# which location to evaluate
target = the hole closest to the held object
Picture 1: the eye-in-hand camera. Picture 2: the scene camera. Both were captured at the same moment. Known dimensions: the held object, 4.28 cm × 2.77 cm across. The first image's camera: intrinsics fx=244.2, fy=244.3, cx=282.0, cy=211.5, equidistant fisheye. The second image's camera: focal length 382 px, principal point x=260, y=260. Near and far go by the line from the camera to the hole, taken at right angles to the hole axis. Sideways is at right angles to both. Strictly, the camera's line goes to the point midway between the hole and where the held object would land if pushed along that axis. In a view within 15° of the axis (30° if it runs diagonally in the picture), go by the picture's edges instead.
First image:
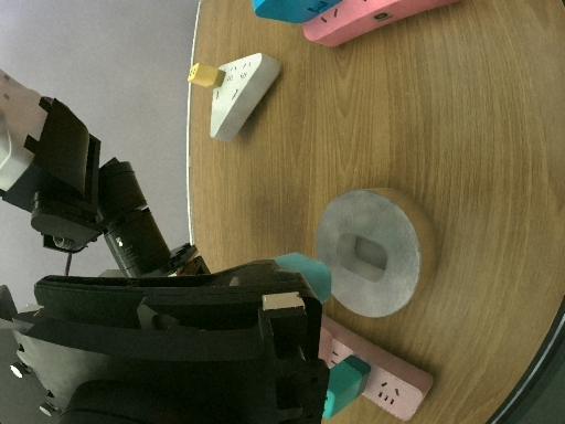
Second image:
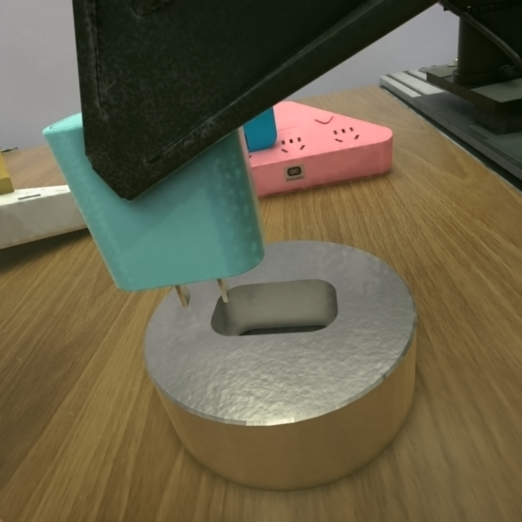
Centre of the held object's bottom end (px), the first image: x=326, y=270
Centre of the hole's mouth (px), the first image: x=359, y=256
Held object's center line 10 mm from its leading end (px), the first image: x=315, y=273
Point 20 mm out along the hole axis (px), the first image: x=341, y=263
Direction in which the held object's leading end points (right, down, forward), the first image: [0.82, -0.11, 0.56]
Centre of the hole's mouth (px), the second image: x=273, y=305
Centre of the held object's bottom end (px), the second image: x=207, y=300
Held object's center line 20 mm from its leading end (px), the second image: x=188, y=245
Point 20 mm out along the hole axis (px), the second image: x=263, y=257
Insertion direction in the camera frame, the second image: [0.18, 0.84, 0.51]
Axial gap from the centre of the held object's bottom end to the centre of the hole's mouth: 15 mm
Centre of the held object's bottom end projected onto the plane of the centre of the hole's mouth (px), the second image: x=218, y=335
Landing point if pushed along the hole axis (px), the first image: x=339, y=265
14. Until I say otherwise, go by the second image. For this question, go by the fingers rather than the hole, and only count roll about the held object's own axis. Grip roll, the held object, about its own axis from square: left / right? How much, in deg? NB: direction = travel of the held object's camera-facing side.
1° right
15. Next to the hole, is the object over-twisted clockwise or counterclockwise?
counterclockwise
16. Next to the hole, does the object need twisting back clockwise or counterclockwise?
clockwise
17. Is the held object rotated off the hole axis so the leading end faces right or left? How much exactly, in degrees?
1° right
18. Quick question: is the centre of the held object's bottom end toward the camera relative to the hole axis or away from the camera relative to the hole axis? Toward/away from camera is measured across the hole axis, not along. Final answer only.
Toward
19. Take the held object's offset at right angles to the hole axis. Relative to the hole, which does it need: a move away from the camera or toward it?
away
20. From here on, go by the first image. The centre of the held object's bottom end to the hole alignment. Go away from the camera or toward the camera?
Toward
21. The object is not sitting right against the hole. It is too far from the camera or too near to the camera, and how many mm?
Too far from the camera, by 22 mm.
